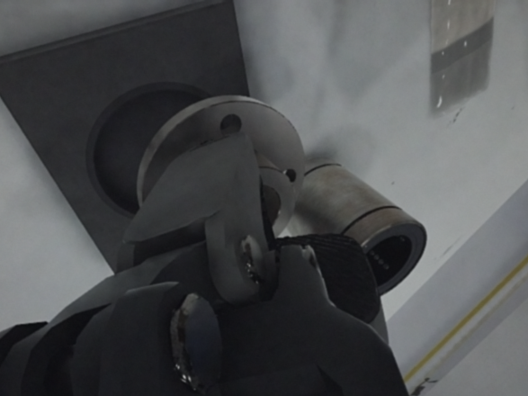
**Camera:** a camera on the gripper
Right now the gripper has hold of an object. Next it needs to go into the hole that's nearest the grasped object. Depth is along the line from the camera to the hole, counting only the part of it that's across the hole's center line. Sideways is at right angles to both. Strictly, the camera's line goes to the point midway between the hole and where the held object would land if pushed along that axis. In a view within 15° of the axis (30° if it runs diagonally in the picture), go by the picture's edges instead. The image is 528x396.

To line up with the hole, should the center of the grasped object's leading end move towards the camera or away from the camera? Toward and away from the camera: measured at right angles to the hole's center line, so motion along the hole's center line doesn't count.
away
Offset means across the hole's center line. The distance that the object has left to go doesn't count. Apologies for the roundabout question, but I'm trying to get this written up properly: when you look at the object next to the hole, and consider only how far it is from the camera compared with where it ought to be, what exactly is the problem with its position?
It's too close to the camera
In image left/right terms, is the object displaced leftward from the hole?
No
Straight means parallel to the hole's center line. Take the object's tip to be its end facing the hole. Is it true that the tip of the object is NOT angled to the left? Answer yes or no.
no
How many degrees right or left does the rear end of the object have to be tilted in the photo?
2.8° left.
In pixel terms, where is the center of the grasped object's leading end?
(223, 181)
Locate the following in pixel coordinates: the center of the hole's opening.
(169, 160)
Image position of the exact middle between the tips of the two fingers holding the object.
(242, 199)
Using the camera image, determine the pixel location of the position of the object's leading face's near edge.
(183, 108)
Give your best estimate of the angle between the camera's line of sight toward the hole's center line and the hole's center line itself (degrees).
28.1 deg
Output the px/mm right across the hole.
2.3
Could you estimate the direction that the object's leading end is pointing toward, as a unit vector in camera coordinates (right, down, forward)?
[-0.43, -0.52, 0.74]
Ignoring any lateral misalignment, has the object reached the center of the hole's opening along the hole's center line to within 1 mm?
no
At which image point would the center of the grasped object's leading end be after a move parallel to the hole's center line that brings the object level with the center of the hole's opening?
(187, 131)
